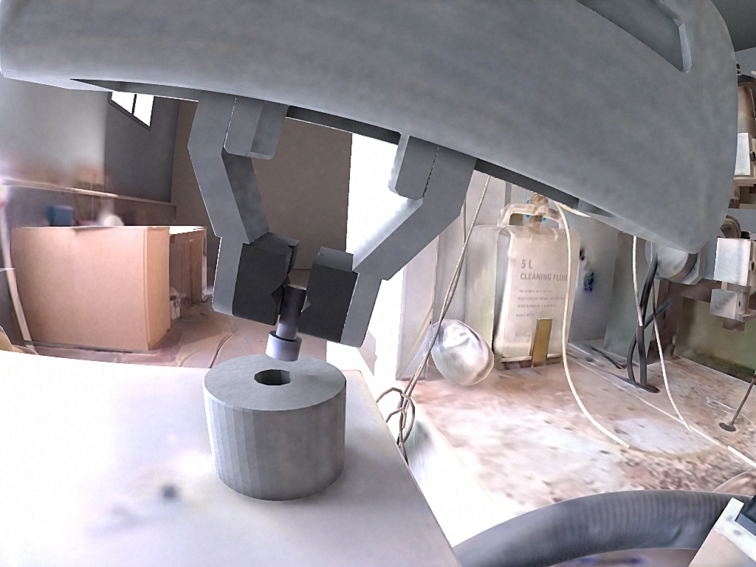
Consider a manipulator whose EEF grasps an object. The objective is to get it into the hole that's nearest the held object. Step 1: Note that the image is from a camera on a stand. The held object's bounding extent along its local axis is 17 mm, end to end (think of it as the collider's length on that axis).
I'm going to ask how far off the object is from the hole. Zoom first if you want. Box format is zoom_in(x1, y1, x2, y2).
zoom_in(180, 250, 360, 430)
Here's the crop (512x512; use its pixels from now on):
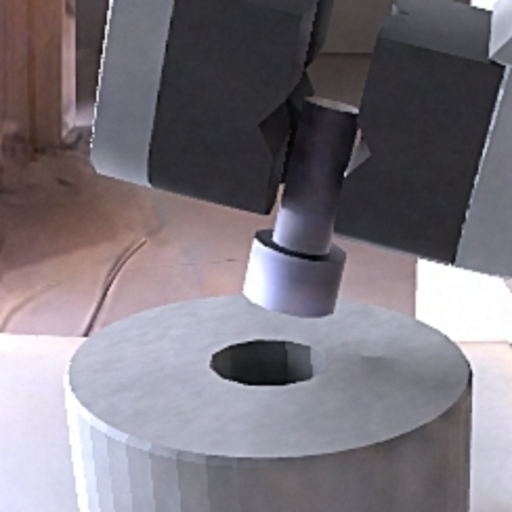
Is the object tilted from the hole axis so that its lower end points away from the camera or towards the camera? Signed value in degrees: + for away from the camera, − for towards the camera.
-0.9
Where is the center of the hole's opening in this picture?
[268, 361]
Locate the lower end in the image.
[288, 299]
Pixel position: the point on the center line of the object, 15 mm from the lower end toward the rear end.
[328, 126]
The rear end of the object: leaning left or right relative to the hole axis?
Right
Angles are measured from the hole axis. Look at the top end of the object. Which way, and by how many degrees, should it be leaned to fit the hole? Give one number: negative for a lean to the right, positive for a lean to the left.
+12.5°
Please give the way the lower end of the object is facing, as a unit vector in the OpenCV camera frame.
[-0.26, 0.96, 0.07]
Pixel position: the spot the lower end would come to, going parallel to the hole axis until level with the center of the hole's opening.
[289, 349]
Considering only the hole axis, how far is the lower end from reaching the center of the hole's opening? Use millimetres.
5 mm
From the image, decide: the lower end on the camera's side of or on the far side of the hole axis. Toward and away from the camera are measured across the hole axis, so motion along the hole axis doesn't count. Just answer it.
Far side
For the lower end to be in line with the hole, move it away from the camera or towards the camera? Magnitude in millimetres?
Towards, 3 mm
